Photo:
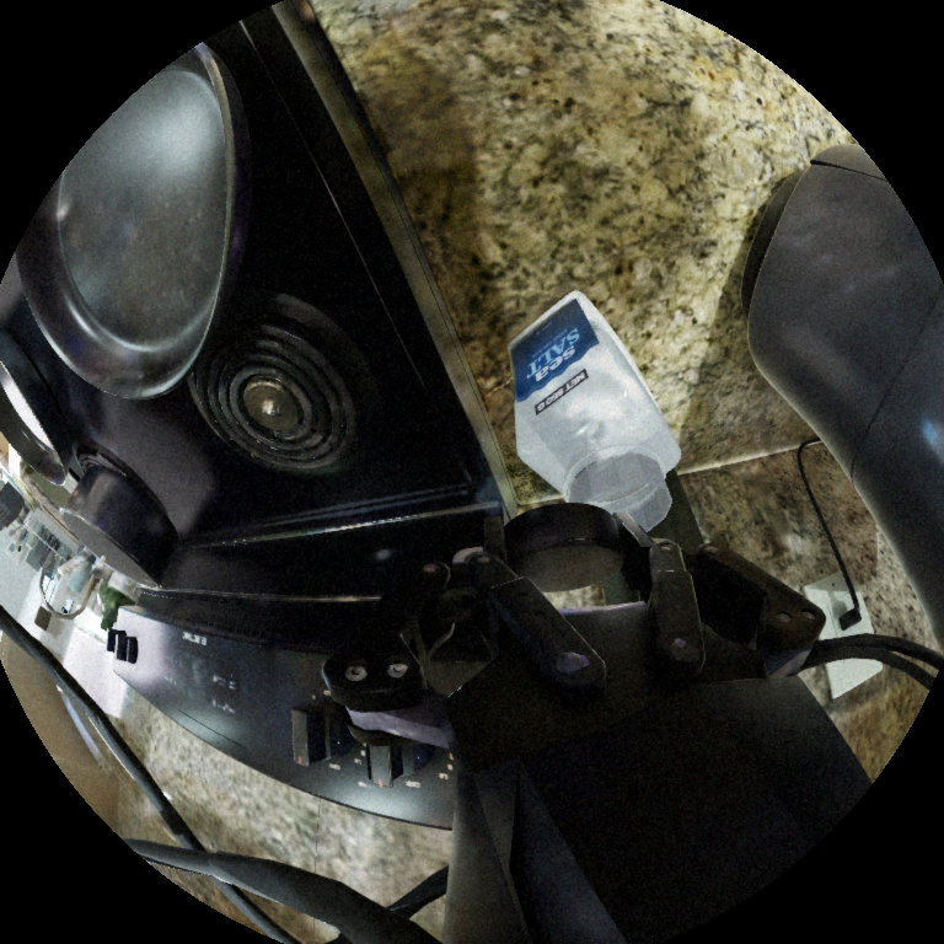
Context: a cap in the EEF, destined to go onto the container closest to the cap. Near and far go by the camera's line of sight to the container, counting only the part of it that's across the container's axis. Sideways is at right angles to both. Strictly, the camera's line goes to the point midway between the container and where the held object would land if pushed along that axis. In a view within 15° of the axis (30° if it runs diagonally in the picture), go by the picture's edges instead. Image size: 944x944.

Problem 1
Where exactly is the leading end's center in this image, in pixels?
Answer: (558, 534)

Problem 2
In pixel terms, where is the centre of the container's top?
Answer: (623, 514)

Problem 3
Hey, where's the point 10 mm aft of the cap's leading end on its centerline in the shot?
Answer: (561, 554)

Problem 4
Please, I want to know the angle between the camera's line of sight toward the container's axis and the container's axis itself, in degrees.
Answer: 58°

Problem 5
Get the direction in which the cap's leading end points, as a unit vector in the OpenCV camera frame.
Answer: [0.02, -0.78, 0.62]

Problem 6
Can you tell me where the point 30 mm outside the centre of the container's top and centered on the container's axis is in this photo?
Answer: (637, 571)

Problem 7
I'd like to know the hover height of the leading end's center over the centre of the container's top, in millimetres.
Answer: 5.4 mm

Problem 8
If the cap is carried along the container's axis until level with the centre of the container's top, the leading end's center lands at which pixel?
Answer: (557, 525)

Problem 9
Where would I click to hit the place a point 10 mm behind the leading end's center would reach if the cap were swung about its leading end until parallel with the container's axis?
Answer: (561, 553)

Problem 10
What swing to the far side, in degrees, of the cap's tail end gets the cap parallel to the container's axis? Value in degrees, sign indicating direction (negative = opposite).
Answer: -4

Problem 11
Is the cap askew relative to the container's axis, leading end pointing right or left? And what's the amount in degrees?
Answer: Right, 1°

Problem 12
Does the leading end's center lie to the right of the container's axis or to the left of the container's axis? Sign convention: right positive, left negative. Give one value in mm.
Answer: -32.1

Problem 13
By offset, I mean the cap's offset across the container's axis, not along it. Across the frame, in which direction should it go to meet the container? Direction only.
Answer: right

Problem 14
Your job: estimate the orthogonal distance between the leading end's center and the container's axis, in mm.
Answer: 32.2 mm
